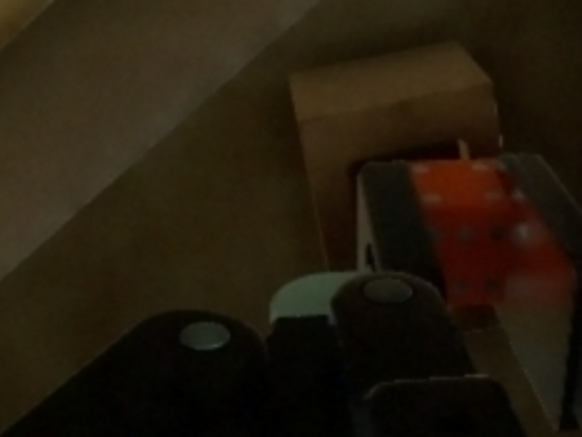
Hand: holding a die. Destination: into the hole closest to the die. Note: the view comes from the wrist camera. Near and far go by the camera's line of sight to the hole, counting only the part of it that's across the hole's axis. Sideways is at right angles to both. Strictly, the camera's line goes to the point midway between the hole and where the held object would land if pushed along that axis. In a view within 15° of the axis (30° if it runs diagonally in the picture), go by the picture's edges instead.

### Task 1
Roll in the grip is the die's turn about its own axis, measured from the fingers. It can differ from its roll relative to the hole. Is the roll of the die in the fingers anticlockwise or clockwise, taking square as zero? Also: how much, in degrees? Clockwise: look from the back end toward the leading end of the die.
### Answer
Clockwise, 0.6°
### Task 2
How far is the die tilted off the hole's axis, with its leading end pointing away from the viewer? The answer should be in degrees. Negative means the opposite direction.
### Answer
-9.4
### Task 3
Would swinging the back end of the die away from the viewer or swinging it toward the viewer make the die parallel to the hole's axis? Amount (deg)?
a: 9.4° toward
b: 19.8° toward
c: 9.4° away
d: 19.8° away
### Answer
a
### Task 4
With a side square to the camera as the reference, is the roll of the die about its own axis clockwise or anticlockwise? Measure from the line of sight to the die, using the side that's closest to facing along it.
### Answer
Clockwise
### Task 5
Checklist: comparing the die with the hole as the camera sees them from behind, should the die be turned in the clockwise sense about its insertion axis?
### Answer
No
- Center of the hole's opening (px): (415, 206)
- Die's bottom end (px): (441, 205)
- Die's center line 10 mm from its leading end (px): (455, 240)
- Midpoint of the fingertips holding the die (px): (446, 222)
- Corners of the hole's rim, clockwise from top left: (344, 161), (465, 136), (483, 250), (366, 274)
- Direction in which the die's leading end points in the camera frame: [-0.04, -0.41, 0.91]
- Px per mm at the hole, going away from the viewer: 6.5
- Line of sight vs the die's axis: 30.9°
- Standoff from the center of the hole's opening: 4 mm
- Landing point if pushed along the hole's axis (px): (437, 196)
